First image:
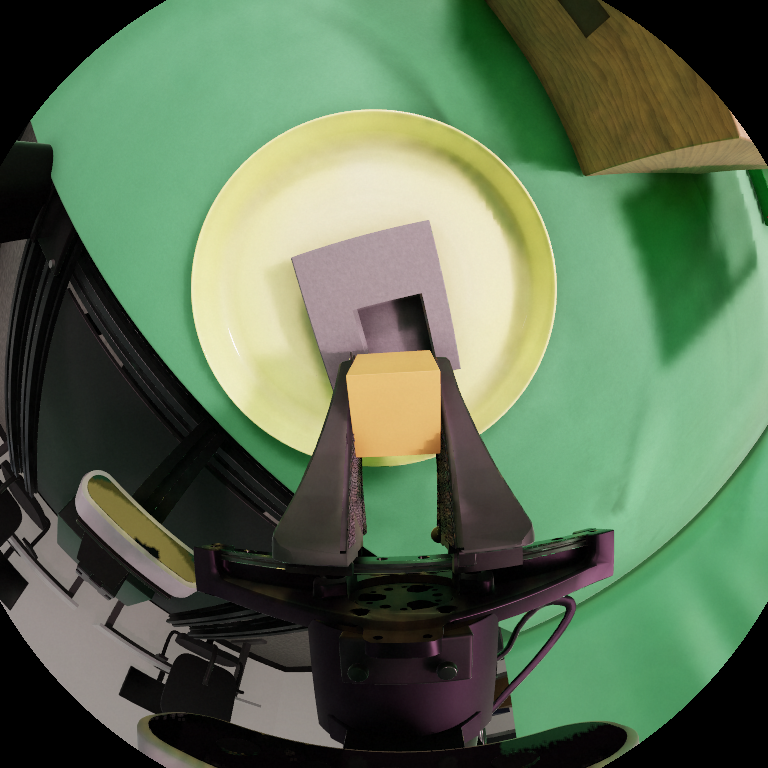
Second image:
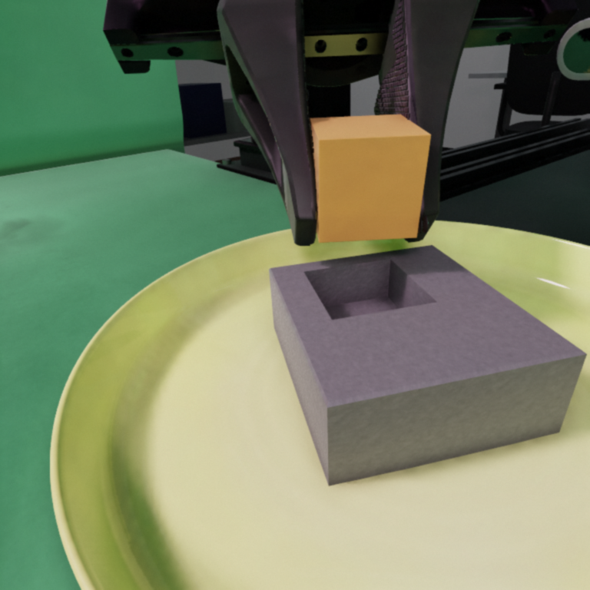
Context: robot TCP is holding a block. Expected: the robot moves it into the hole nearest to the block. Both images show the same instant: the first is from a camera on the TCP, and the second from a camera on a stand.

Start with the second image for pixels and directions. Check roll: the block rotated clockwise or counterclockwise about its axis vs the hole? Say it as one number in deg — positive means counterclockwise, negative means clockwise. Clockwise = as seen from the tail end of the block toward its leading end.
-10.1
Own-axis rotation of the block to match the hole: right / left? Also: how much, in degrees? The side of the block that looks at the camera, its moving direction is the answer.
right, 10.1°
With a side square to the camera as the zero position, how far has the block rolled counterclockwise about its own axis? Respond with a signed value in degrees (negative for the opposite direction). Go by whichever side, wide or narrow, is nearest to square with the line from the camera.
11.6
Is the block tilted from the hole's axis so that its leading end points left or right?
left
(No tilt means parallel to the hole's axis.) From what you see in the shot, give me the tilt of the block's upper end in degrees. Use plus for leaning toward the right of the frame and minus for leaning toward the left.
1.7°
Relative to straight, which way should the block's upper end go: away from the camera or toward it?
Its upper end should go away from the camera.
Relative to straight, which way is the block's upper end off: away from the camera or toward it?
Its upper end is off toward the camera.
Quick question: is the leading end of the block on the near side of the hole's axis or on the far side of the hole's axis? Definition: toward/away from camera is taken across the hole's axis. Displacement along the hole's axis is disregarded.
far side
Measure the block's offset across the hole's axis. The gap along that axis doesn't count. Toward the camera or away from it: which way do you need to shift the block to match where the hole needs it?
Toward
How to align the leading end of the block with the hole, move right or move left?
right
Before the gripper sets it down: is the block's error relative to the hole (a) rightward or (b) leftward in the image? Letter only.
b
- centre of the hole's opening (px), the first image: (395, 335)
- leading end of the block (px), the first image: (395, 387)
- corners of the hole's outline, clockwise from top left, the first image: (352, 310), (421, 293), (436, 360), (371, 375)
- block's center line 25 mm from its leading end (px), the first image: (395, 411)
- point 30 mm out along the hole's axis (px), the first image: (397, 355)
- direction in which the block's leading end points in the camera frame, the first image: [0.04, -0.32, 0.95]
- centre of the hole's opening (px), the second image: (364, 285)
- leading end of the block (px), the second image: (359, 220)
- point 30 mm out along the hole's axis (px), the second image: (368, 187)
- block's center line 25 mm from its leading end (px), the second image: (363, 141)
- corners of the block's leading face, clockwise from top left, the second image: (310, 206), (392, 202), (417, 238), (318, 243)
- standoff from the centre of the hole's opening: 14 mm
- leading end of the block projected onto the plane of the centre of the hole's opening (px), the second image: (358, 260)
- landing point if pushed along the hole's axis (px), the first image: (395, 375)
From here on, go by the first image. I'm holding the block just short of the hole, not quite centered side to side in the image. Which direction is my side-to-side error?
Leftward.
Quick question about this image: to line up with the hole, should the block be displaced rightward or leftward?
It should be displaced rightward.
